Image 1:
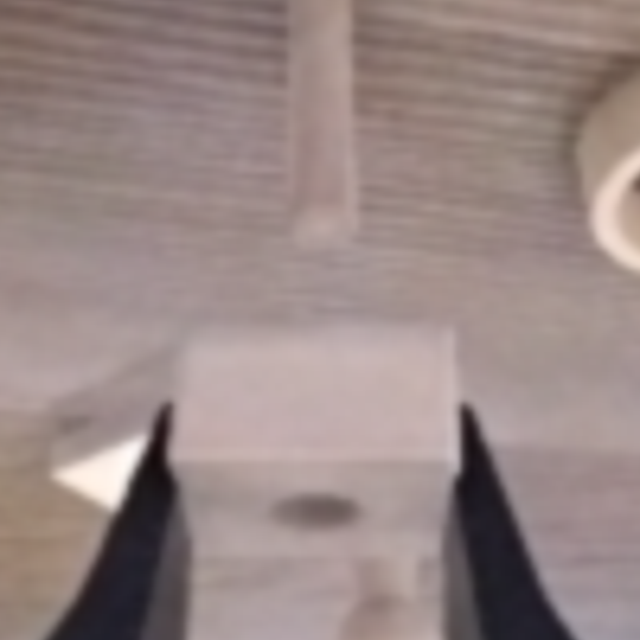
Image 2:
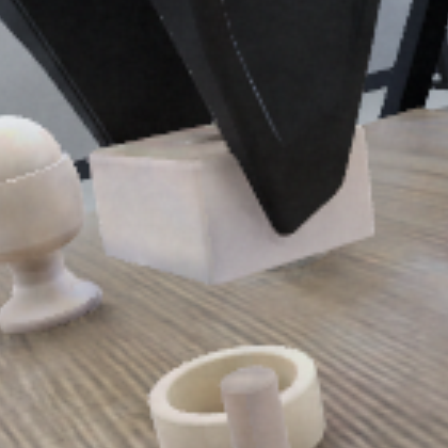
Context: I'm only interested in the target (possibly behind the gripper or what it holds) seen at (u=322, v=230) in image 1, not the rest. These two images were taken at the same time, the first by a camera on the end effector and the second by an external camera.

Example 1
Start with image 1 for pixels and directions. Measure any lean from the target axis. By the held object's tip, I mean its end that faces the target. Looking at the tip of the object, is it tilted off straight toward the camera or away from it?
Toward
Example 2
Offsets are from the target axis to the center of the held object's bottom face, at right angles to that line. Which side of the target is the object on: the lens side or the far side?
the far side
